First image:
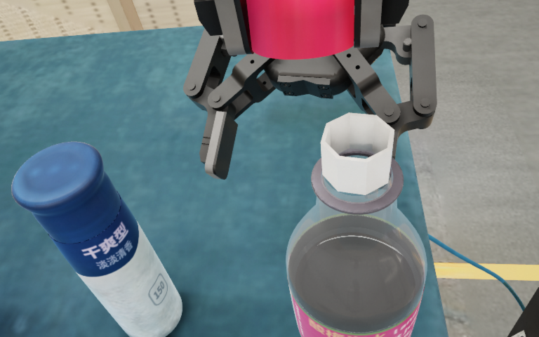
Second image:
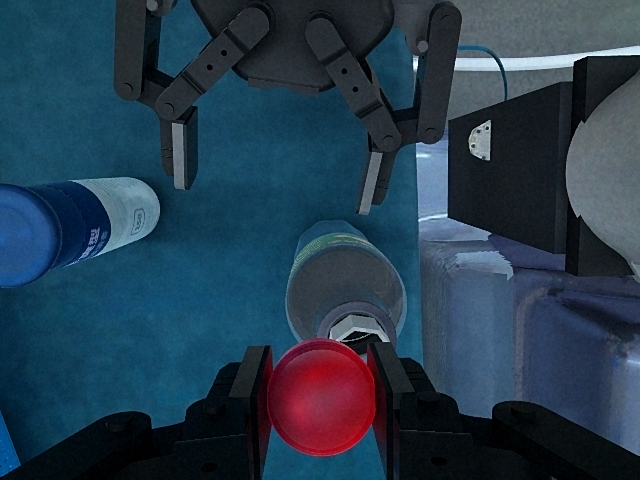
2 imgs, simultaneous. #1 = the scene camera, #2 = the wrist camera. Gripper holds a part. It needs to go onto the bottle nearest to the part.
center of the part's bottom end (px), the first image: (303, 43)
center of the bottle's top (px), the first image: (357, 136)
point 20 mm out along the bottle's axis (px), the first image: (358, 86)
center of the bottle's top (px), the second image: (361, 358)
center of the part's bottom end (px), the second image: (320, 388)
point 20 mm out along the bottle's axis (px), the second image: (367, 380)
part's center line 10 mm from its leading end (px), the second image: (321, 393)
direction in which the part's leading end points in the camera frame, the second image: [-0.02, 0.13, 0.99]
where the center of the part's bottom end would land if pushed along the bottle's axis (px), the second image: (318, 350)
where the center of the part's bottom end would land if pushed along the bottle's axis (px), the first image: (309, 129)
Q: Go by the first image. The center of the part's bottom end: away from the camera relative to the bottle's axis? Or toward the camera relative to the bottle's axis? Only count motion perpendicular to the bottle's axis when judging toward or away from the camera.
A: away
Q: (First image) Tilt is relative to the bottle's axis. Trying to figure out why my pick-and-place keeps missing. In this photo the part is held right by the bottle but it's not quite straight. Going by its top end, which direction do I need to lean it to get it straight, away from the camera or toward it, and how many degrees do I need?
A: Toward the camera, 15°
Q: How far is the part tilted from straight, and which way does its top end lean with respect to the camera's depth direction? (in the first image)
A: 15 degrees, top end away from the camera
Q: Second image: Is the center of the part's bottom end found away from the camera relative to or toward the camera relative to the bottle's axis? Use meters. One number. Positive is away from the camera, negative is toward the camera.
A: -0.0060
